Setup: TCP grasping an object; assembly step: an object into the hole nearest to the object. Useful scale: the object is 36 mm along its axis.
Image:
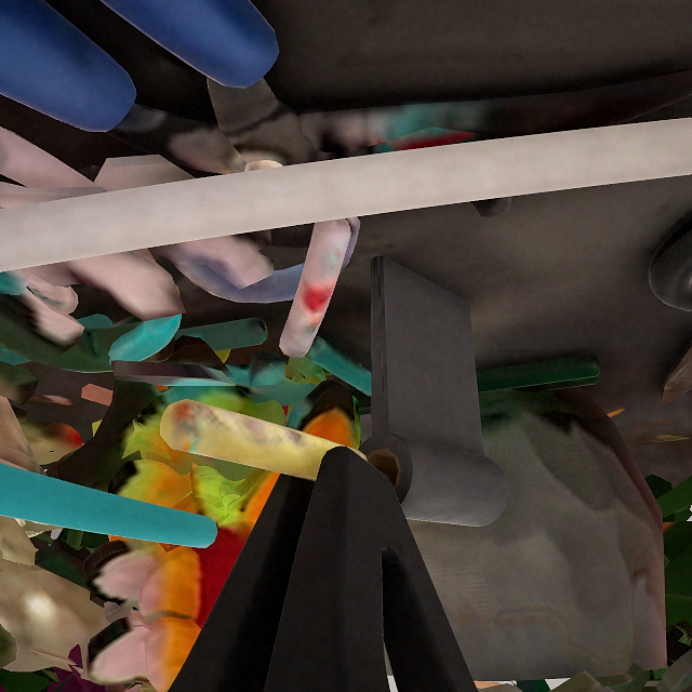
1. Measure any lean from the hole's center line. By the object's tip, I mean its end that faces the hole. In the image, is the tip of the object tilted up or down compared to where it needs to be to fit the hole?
down
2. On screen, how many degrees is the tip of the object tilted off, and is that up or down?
3.2°, down
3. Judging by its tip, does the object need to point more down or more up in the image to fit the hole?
up
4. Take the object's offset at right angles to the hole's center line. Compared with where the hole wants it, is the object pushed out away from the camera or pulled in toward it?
Pulled in
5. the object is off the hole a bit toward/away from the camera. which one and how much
toward, 2 mm
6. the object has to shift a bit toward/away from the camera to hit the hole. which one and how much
away, 2 mm
